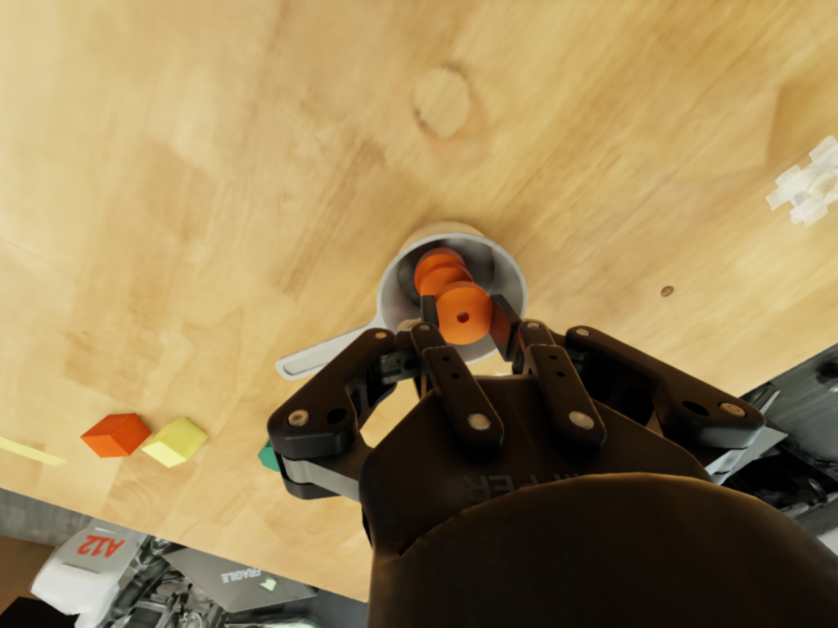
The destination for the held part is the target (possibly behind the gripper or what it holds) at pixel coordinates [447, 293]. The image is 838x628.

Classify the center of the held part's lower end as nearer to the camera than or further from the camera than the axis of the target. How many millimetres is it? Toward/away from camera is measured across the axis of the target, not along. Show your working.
Leading end at (460, 309), target at (447, 293)
Gap along the axis ≈ 22.0 mm
Pushed straight on, it lands at (457, 294)
Its miss has a component of 2.7 px further from the camera
Scale that way ≈ 1.37 px/mm
Offset = 2.7 / 1.37 = 2.0 mm
Answer: 2.0 mm further

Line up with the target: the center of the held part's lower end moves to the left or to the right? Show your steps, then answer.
Leading end at (460, 309), target at (447, 293)
Gap along the axis ≈ 22.0 mm
Pushed straight on, it lands at (457, 294)
Its miss has a component of 9.0 px to the right
Scale that way ≈ 1.52 px/mm
Offset = 9.0 / 1.52 = 5.9 mm
Answer: left

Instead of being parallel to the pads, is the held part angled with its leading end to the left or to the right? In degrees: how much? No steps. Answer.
0°
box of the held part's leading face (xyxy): [429, 280, 490, 336]
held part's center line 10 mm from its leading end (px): (463, 317)
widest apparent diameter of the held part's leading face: 61 px
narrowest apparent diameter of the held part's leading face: 54 px
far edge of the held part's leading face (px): (464, 335)
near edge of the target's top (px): (442, 267)
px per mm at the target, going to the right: 1.5
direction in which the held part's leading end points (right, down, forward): [-0.03, -0.43, 0.90]
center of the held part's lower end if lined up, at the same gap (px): (449, 308)
